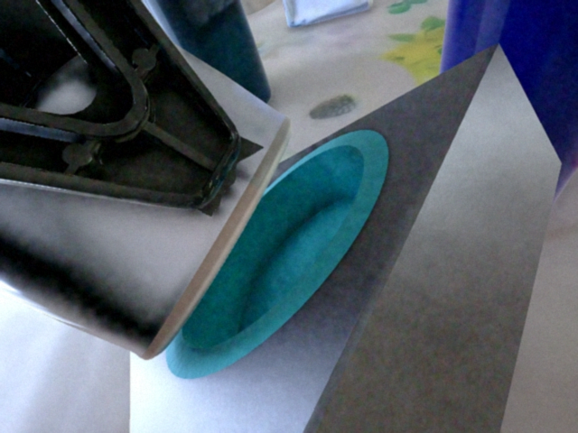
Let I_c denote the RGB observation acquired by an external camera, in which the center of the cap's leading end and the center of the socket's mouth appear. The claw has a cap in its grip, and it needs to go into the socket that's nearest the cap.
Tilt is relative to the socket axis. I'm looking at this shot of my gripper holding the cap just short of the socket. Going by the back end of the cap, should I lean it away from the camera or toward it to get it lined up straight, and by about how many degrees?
Toward the camera, 7°
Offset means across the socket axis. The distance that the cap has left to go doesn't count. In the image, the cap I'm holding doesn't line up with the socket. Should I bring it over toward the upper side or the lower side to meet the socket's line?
upper
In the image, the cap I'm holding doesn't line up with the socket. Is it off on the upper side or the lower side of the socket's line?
lower
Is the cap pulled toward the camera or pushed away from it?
pulled
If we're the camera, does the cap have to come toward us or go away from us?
away from us
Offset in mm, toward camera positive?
3.5 mm
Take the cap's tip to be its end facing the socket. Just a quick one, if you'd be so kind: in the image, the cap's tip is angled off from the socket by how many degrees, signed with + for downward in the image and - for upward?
-11°
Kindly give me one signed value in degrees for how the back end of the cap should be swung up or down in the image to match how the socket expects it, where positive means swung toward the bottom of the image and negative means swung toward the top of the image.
-11°
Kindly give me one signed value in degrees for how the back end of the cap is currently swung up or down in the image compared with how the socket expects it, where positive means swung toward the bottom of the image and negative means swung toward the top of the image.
+11°
